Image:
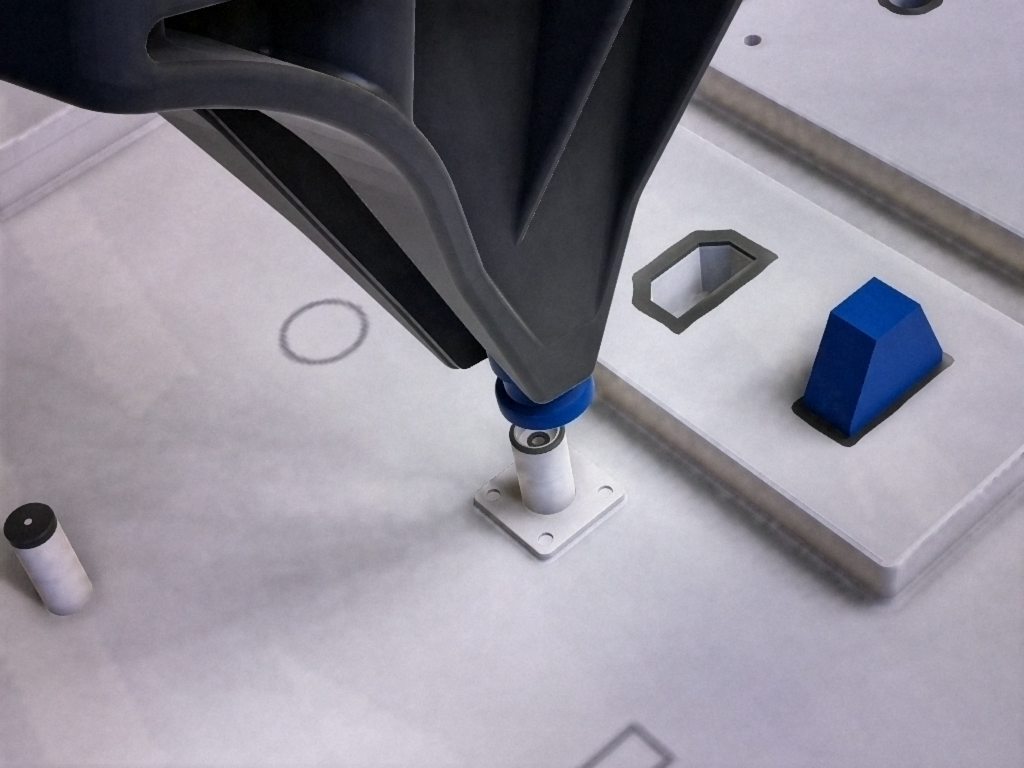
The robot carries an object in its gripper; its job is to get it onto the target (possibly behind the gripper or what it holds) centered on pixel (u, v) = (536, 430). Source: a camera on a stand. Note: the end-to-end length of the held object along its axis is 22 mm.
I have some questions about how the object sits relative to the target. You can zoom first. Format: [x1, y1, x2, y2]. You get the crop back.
[430, 290, 630, 490]
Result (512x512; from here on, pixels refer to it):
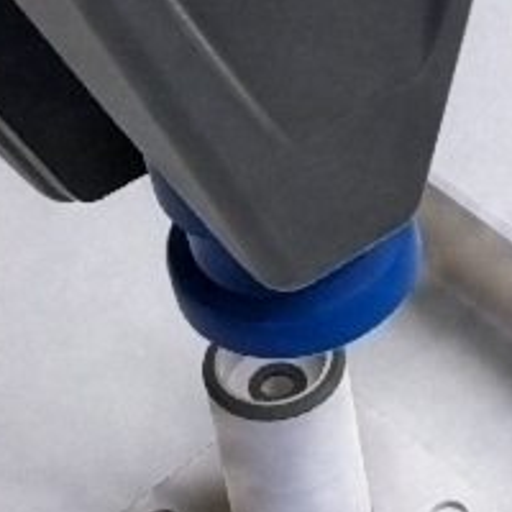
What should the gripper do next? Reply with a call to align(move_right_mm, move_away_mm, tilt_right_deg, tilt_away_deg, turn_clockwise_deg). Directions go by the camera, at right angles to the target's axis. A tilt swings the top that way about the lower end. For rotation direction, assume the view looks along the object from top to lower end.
align(-2.3, 4.2, 3, -1, 0)
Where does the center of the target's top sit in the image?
(273,359)
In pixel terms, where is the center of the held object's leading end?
(298,269)
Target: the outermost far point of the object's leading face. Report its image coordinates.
(282,181)
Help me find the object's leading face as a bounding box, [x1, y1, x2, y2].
[175, 178, 422, 364]
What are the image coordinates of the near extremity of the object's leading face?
(315,361)
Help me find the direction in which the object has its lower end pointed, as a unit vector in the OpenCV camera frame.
[0.19, 0.67, 0.72]
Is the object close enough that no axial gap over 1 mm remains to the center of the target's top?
No
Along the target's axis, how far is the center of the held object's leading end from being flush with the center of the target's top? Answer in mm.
12 mm
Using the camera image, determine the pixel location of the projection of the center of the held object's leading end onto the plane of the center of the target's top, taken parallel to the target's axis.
(322,405)
